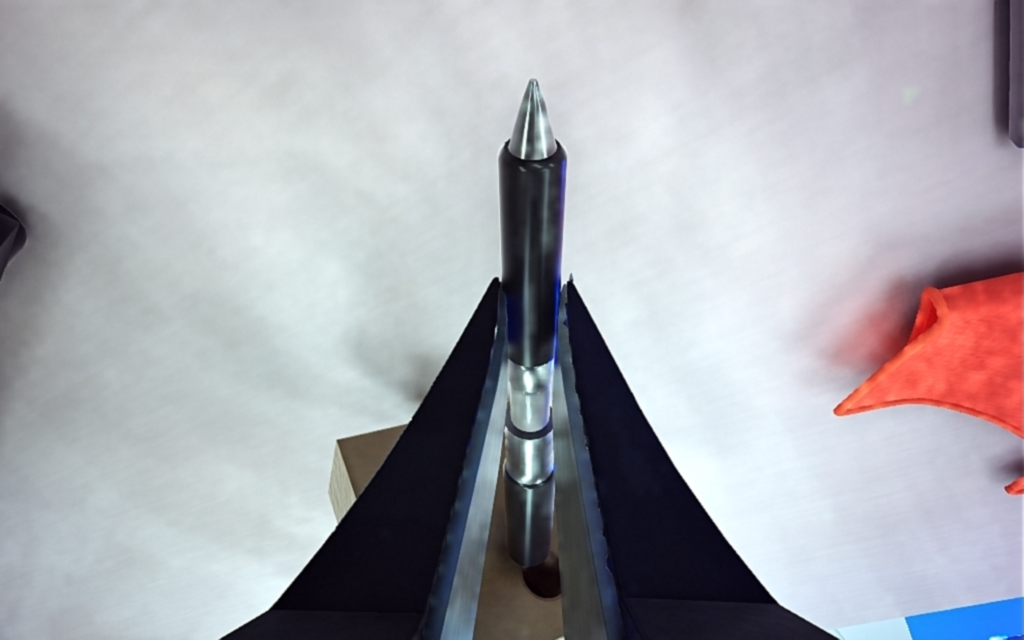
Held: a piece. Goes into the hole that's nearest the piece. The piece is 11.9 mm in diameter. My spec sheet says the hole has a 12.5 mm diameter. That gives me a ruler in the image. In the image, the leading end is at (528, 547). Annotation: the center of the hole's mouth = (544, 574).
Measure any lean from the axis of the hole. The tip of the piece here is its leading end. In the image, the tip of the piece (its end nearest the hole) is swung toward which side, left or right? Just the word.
right
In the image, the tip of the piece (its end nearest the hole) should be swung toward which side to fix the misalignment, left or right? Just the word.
left
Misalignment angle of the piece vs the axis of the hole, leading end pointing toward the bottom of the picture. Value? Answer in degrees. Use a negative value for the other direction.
1
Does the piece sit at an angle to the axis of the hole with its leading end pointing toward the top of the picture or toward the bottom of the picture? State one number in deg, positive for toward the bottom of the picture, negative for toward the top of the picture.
1
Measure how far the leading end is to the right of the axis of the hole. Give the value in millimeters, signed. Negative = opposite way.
-5
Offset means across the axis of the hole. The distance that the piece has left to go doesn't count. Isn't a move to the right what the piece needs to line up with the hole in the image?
Yes
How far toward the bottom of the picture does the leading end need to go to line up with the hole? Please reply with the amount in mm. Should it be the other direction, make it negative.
6
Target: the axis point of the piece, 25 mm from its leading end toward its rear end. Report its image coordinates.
(529, 498)
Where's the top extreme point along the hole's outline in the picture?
(544, 551)
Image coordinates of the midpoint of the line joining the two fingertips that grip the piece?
(530, 304)
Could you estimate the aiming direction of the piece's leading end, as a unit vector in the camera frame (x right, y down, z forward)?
[0.01, 0.71, 0.71]
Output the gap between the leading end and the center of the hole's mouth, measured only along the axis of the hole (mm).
2
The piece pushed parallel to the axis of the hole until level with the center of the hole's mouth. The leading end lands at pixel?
(527, 549)
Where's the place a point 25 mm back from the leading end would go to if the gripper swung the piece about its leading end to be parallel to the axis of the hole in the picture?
(558, 501)
